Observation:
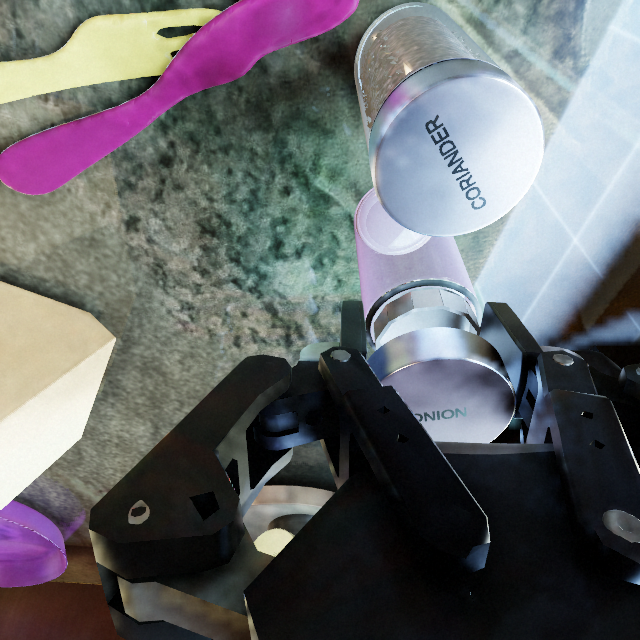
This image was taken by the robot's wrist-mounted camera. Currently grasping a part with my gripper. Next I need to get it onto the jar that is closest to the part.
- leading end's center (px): (430, 382)
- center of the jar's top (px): (427, 345)
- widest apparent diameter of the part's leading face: 146 px
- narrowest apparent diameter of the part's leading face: 101 px
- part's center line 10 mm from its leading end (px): (436, 407)
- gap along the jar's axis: 25.2 mm
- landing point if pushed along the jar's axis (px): (417, 326)
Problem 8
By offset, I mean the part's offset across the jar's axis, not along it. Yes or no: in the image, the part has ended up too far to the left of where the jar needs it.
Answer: Yes
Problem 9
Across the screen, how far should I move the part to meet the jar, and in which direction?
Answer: 1.7 mm to the right
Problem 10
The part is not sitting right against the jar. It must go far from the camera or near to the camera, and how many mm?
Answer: Far from the camera, by 10.6 mm.
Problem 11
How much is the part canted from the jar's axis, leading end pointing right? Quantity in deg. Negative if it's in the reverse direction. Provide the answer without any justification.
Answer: 0.1
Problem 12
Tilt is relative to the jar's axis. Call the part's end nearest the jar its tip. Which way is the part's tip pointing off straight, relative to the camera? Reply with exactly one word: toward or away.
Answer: away
